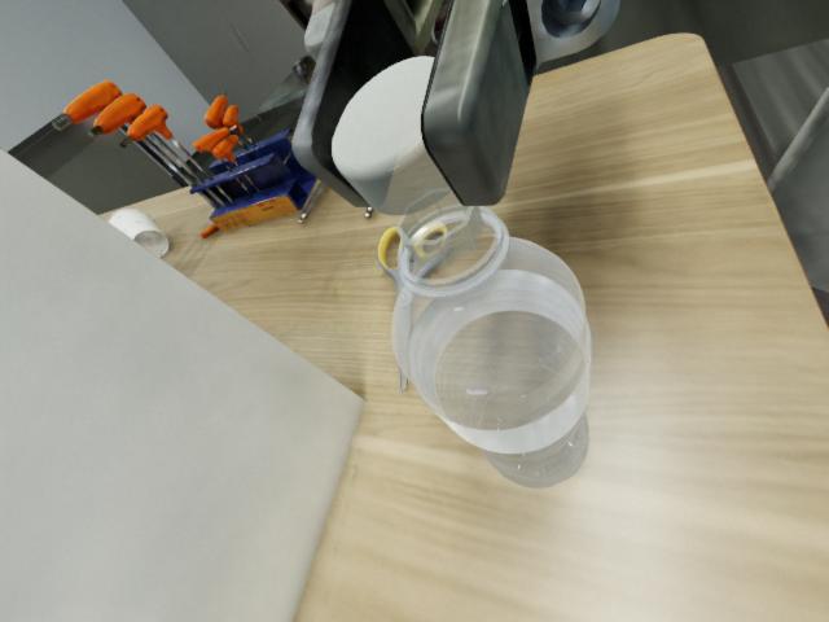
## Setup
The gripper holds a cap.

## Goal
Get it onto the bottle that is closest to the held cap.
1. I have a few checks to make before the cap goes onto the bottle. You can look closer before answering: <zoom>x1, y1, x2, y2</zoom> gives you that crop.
<zoom>310, 110, 530, 330</zoom>
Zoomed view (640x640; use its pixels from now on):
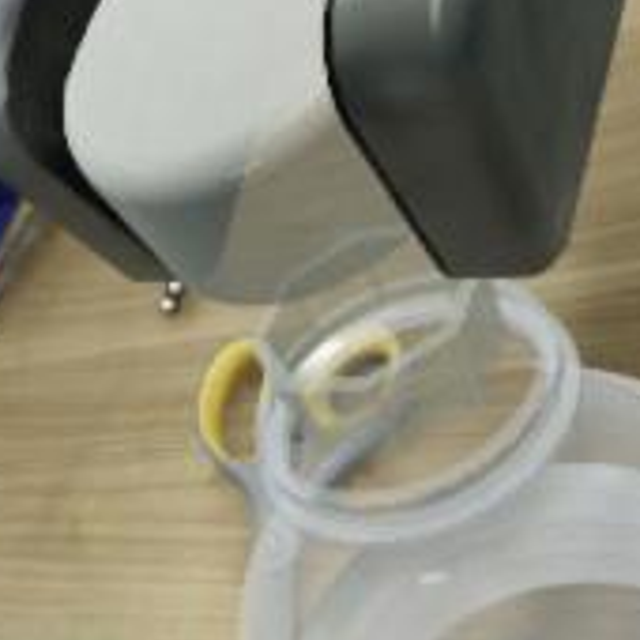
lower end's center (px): [310, 144]
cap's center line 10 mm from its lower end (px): [234, 23]
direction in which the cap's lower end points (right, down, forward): [0.46, 0.34, 0.82]
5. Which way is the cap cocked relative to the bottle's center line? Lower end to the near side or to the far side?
far side
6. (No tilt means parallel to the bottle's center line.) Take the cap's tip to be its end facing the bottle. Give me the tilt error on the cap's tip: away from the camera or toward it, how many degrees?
Away from the camera, 11°
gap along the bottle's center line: 14.6 mm
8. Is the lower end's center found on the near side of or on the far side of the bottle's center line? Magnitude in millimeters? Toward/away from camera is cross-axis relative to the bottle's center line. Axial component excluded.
1.9 mm to the near side
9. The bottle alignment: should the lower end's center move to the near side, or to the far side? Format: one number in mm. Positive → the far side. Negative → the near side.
1.9
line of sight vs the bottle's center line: 55°
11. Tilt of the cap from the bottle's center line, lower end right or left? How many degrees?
8° right
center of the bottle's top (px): [361, 303]
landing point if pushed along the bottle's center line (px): [381, 309]
